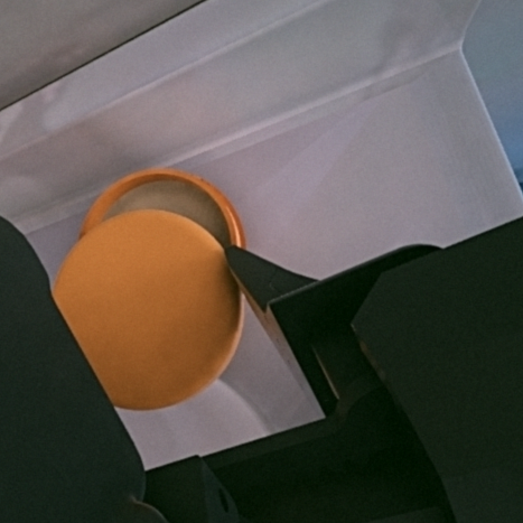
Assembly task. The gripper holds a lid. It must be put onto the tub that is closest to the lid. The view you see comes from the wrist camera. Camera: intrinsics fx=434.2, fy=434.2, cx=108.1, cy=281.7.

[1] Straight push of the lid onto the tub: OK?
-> No. Swing the lid's tail end 6° down in the image and 3° towards the camera, pivoting on its leading end. Shift the lid 23 mm up in the image and 6 mm away from the camera. Then push it straight on.
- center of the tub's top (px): [150, 251]
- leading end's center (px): [145, 309]
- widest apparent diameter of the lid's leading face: 192 px
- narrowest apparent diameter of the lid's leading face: 179 px
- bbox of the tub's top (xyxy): [76, 168, 237, 335]
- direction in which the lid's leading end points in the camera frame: [0.43, 0.19, 0.88]
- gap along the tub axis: 7 mm
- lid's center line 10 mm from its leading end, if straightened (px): [136, 309]
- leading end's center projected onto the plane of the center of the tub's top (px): [151, 309]
